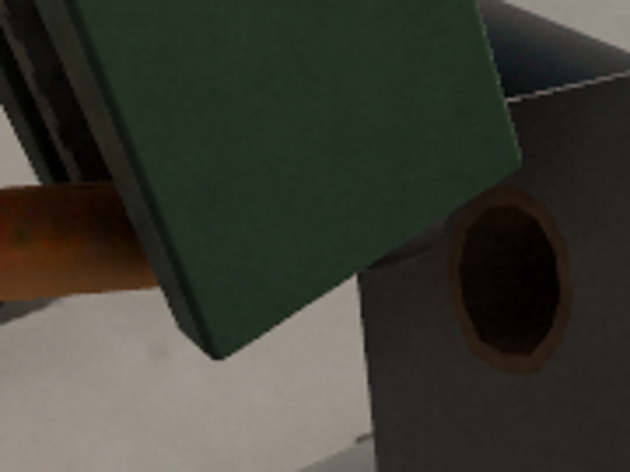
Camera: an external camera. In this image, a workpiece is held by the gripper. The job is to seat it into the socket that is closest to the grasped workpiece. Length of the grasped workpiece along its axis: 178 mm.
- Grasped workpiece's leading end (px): (420, 213)
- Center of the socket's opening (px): (508, 281)
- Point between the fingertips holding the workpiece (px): (266, 148)
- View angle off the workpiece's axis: 56°
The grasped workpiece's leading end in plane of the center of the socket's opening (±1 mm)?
No
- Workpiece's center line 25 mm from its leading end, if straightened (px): (84, 237)
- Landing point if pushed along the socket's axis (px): (498, 207)
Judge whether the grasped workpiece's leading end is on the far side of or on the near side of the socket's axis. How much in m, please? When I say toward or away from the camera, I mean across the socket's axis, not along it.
Far side, 0.0003 m
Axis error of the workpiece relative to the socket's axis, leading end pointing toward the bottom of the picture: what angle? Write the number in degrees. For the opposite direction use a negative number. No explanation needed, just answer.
0
